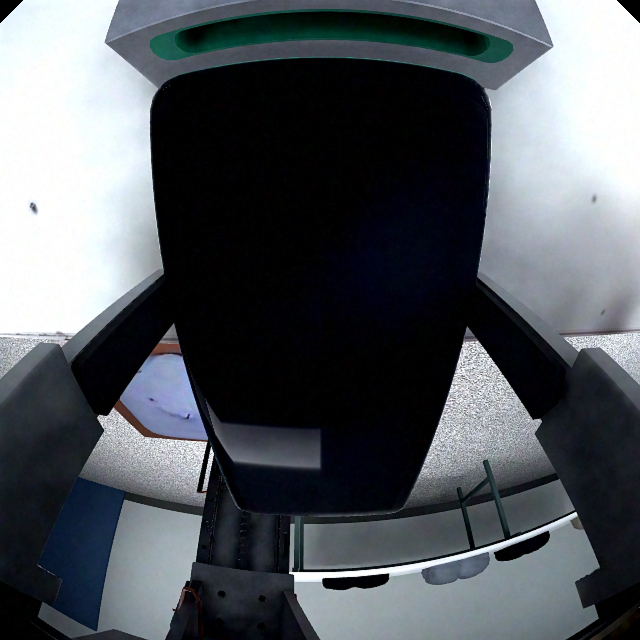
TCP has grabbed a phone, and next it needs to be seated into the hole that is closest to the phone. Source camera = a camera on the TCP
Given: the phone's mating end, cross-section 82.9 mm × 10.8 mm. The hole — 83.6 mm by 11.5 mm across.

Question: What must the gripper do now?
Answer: Swing the phone's tail end 13° toward the camera, pivoting on its leading end. Shift the phone 4.1 mm right and 2.9 mm away from the camera. Then guide it straight in.
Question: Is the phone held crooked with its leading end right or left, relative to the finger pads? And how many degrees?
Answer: 1° left
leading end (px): [320, 59]
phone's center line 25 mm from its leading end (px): [320, 158]
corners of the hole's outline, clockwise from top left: [168, 34], [496, 39], [478, 58], [184, 55]
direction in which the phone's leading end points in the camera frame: [0.00, -0.89, -0.45]
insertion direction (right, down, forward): [-0.02, -0.97, -0.24]
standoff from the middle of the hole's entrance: 14.1 mm
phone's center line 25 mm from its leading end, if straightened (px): [322, 153]
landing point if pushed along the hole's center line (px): [319, 19]
